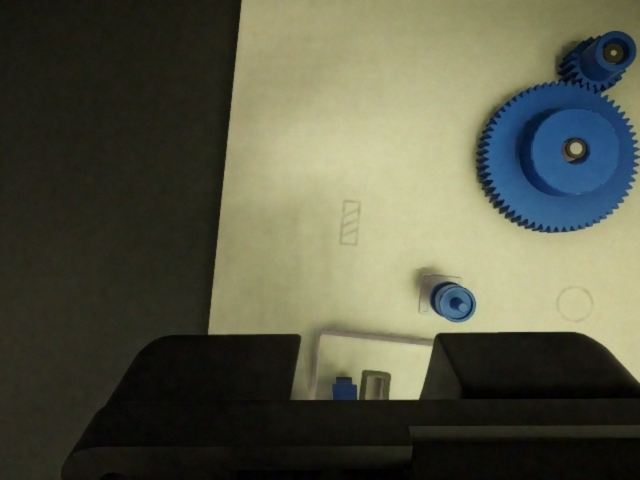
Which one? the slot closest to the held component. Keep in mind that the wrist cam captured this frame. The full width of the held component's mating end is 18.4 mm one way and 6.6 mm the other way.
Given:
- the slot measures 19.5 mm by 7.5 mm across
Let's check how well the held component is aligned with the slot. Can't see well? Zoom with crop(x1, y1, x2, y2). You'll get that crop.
crop(260, 350, 380, 470)
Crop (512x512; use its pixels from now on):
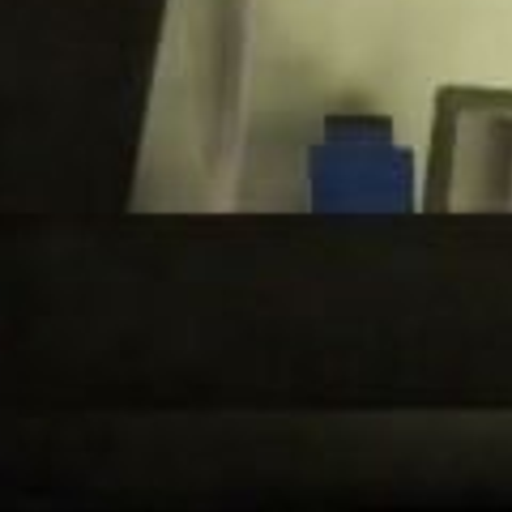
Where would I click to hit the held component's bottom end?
(356, 206)
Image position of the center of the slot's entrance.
(485, 214)
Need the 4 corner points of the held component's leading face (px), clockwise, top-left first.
(323, 114), (391, 115), (388, 297), (321, 295)
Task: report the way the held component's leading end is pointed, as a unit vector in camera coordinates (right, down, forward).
[0.03, -0.09, 1.00]
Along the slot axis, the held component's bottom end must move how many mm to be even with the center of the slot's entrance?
1.2 mm
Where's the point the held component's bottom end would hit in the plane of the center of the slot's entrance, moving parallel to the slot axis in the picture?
(356, 201)
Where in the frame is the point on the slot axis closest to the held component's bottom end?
(487, 219)
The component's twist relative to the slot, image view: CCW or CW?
CCW
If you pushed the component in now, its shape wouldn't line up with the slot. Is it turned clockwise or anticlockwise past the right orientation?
It's turned anticlockwise past it.
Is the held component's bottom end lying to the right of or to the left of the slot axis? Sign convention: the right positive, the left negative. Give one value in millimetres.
-12.4
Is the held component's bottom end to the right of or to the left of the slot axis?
Left
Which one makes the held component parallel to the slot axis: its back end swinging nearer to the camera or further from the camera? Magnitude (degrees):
Nearer, 6°
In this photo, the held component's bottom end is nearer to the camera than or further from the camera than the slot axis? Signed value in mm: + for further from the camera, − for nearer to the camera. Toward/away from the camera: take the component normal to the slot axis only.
-2.7
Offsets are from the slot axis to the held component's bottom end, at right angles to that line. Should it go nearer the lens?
No
